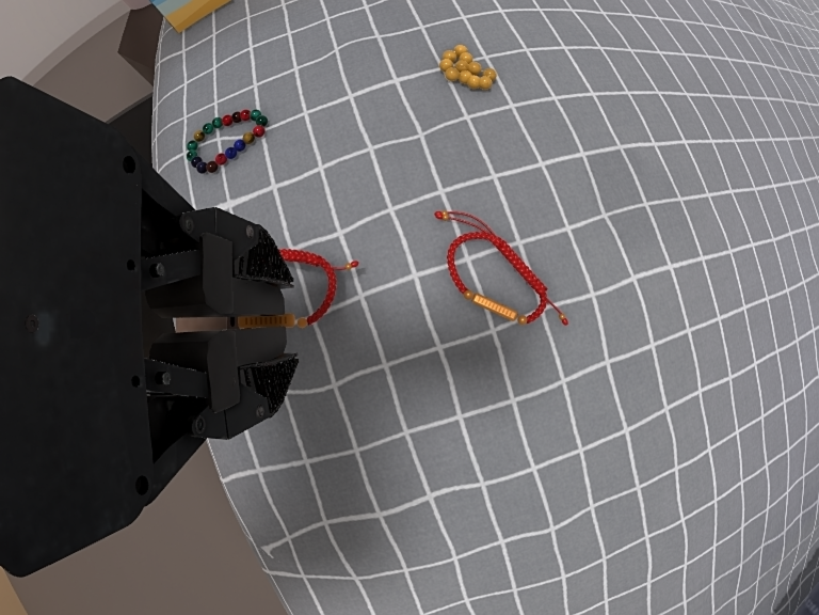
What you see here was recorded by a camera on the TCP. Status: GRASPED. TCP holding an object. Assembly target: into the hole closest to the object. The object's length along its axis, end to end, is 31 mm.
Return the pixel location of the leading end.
(238, 321)
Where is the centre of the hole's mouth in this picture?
(232, 318)
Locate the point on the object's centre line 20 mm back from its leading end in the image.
(275, 320)
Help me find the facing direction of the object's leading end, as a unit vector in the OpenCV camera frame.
[-0.95, 0.02, -0.30]
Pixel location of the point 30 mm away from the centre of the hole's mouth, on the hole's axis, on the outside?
(283, 318)
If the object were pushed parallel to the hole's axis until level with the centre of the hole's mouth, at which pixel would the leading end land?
(231, 321)
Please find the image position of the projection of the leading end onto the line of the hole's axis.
(239, 318)
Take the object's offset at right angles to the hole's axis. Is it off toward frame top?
No
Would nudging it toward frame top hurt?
No
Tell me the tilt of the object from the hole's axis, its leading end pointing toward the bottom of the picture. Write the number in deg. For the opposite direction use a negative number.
0.7
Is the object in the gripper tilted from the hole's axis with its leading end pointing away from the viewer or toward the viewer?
Toward
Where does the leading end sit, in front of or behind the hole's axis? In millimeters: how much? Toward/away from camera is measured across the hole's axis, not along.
1.9 mm in front
